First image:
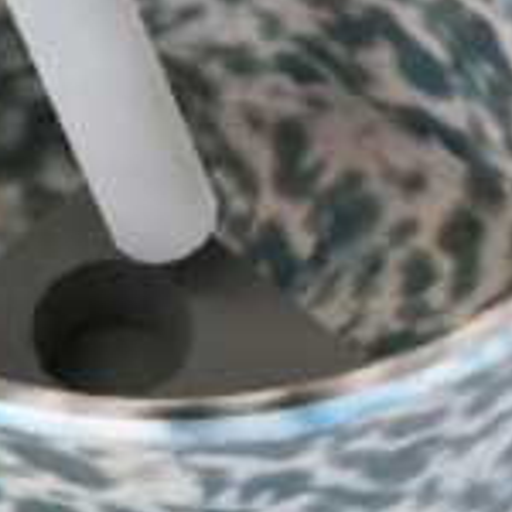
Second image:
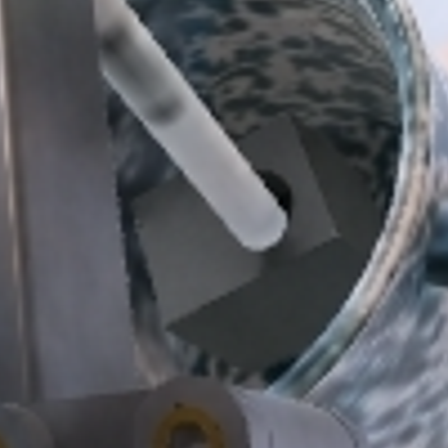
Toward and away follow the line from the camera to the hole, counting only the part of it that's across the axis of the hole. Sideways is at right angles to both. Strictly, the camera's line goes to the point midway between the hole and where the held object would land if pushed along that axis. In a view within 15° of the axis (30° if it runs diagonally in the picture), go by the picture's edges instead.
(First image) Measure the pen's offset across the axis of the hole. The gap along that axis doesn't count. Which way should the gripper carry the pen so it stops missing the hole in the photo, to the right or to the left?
It should carry it to the left.
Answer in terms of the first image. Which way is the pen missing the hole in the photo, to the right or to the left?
It's missing it to the right.
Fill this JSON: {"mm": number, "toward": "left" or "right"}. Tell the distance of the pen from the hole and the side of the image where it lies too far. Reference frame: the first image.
{"mm": 5, "toward": "right"}
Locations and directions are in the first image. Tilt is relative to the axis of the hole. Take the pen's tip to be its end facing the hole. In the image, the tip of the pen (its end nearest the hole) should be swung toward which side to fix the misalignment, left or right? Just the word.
left
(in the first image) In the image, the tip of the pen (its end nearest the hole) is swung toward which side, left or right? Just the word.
right
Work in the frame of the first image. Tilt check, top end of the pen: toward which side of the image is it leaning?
Left
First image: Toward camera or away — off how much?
7 mm away from the camera.
